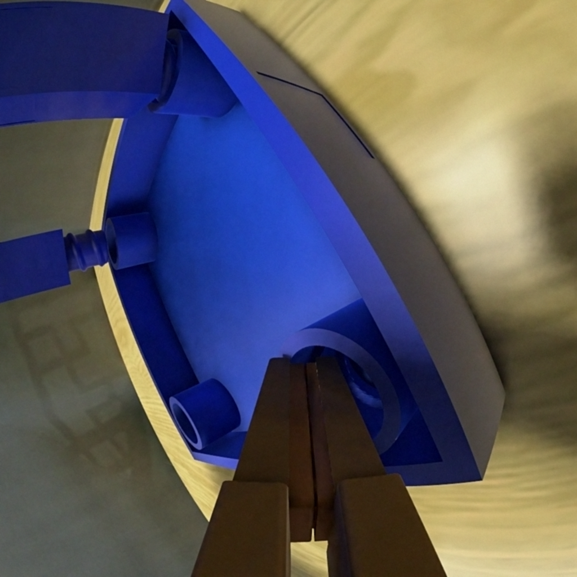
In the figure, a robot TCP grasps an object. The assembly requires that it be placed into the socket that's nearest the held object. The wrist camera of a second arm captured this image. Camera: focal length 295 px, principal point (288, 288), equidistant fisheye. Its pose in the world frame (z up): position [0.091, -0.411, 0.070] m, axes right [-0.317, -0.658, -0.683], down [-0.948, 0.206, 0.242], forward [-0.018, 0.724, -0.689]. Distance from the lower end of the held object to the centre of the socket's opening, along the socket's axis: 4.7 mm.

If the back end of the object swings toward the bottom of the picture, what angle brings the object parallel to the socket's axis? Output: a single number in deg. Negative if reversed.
1
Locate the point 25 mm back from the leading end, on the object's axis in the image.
(65, 254)
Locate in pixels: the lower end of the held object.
(105, 246)
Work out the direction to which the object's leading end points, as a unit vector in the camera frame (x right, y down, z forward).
[0.71, -0.22, 0.67]
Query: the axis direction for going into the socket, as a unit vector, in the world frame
[0.00, 0.00, -1.00]
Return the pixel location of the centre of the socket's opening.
(111, 244)
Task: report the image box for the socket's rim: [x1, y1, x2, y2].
[106, 223, 117, 264]
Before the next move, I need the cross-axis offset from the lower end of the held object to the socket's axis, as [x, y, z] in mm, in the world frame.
[1.2, 1.5, 0.0]
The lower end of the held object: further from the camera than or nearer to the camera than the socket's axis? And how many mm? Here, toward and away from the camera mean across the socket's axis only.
Can't tell exactly from this view: somewhere between 5.0 mm nearer and 7.0 mm further. I'd look again from closer, or from another side.
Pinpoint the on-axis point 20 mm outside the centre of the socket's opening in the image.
(80, 250)
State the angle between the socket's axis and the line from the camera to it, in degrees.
78 deg
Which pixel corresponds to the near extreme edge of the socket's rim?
(115, 243)
